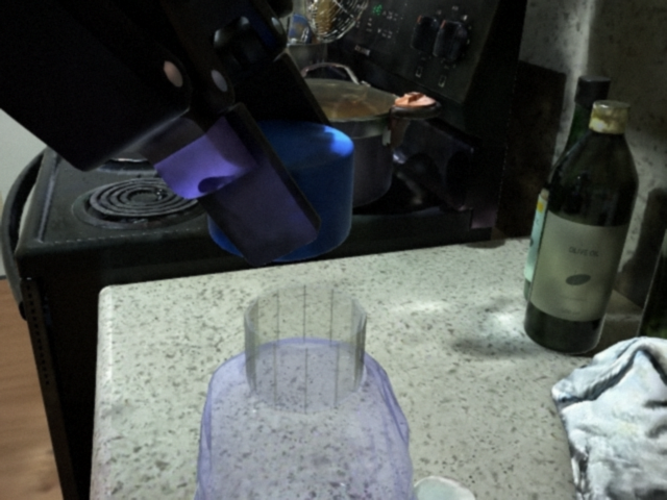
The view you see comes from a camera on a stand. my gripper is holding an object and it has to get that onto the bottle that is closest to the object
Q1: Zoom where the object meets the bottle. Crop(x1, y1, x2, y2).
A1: crop(70, 80, 400, 410)
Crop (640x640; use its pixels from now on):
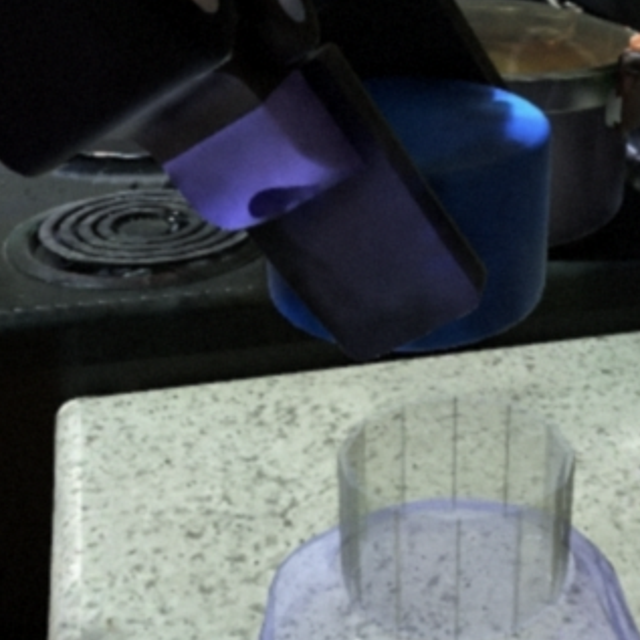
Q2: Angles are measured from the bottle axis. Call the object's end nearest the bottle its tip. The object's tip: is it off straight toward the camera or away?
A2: Away, by 4°.
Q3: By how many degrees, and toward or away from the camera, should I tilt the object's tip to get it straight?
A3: 4 degrees, toward the camera.
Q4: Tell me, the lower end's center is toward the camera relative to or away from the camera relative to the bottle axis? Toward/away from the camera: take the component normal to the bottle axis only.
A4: away
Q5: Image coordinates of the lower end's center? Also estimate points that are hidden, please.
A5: (407, 285)
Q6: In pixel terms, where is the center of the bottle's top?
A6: (456, 452)
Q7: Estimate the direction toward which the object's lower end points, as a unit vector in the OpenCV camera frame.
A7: [-0.03, 0.87, 0.50]
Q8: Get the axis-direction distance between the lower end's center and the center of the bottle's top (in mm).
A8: 22.1 mm
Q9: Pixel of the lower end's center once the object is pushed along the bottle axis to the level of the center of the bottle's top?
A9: (408, 411)
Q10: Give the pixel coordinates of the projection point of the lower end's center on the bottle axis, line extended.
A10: (458, 321)
